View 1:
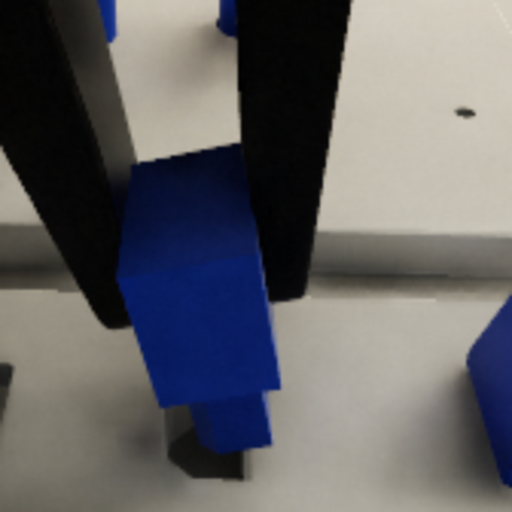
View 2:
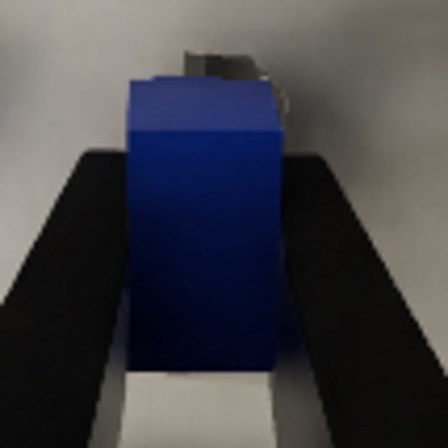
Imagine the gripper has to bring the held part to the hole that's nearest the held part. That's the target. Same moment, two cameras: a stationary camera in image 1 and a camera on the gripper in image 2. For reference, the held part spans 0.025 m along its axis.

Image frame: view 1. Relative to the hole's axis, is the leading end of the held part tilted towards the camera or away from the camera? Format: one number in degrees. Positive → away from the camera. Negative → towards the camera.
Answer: -2
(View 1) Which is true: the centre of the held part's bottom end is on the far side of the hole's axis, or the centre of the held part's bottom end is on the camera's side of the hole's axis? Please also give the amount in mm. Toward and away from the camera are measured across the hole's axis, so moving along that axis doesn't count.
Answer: 0.6 mm to the far side
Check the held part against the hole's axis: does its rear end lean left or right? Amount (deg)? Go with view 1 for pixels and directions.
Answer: 13 degrees left
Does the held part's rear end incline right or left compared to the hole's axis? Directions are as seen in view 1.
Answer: left
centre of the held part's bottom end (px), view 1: (234, 401)
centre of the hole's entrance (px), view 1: (207, 419)
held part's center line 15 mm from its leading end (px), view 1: (208, 295)
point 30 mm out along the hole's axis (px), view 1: (215, 186)
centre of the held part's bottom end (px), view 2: (195, 160)
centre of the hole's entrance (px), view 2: (231, 151)
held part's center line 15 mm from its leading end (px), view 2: (199, 212)
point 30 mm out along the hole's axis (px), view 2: (165, 245)
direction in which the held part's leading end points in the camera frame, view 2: [-0.09, -0.33, 0.94]
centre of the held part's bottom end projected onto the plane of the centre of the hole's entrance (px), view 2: (200, 153)
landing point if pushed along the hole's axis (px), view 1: (232, 417)
